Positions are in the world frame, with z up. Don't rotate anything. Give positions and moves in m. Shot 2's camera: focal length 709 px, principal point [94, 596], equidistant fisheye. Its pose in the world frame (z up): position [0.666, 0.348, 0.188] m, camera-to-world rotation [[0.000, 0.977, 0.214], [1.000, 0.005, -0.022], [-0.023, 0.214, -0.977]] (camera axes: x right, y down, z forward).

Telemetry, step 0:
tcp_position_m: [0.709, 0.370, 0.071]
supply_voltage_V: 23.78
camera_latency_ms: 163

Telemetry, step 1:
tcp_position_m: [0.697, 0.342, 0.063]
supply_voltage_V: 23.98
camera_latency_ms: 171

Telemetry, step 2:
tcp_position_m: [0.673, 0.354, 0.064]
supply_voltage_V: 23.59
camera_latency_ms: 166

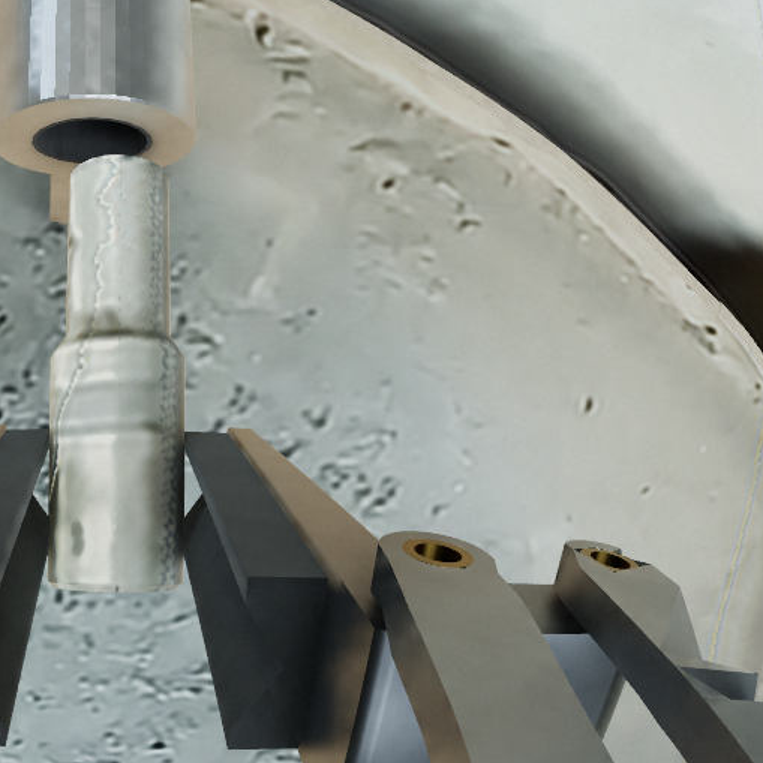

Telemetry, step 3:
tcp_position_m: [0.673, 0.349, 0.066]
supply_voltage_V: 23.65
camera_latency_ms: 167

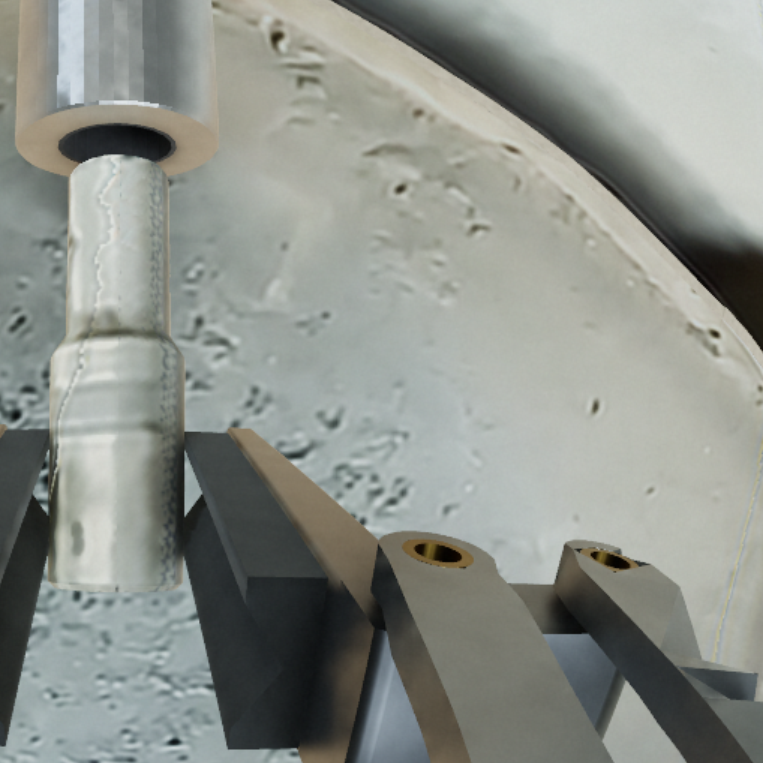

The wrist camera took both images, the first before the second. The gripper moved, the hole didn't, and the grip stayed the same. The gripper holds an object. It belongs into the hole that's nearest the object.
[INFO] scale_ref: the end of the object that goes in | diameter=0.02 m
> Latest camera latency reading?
167 ms
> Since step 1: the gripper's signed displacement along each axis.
[-0.024, 0.007, 0.003]
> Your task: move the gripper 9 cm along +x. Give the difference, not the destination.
[0.090, 0.000, 0.000]
